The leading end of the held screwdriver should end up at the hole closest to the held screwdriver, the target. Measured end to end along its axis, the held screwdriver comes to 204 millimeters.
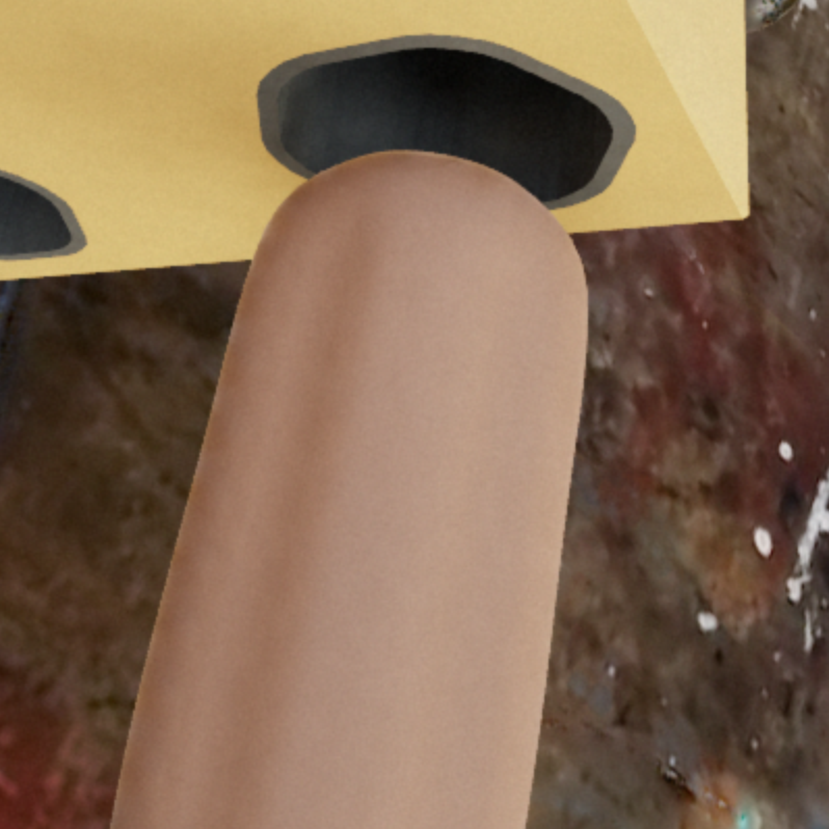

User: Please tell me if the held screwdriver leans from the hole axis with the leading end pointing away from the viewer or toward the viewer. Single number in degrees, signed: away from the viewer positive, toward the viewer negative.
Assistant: -2

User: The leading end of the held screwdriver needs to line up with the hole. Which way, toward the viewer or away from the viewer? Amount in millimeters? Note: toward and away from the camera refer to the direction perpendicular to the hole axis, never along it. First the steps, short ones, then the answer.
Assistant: Leading end at [435, 192], hole at [438, 140]
Gap along the axis ≈ 5.6 mm
Pushed straight in, it lands at [441, 140]
Its miss has a component of 0.3 px away from the viewer
Scale that way ≈ 4.79 px/mm
Offset = 0.3 / 4.79 = 0.1 mm
Answer: toward, 0.1 mm

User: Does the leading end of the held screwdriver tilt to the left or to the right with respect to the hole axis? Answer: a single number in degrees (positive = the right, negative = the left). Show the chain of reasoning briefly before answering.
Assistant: Leading end at [435, 192]
50 mm back along its center line: [328, 771]
If it were straight, that would be at [373, 782]
The difference has a component of 45.9 px to the left
At about 12.99 px/mm, that's 45.9 / 12.99 = 3.5 mm
Its rear end leans asin(3.5 / 50) = 4° that way, so its leading end points to the right
Answer: 4
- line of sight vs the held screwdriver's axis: 67°
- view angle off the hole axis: 62°
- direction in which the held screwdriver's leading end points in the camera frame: [0.21, -0.90, 0.38]
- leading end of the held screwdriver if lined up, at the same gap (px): [433, 192]
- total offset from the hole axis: 0.3 mm
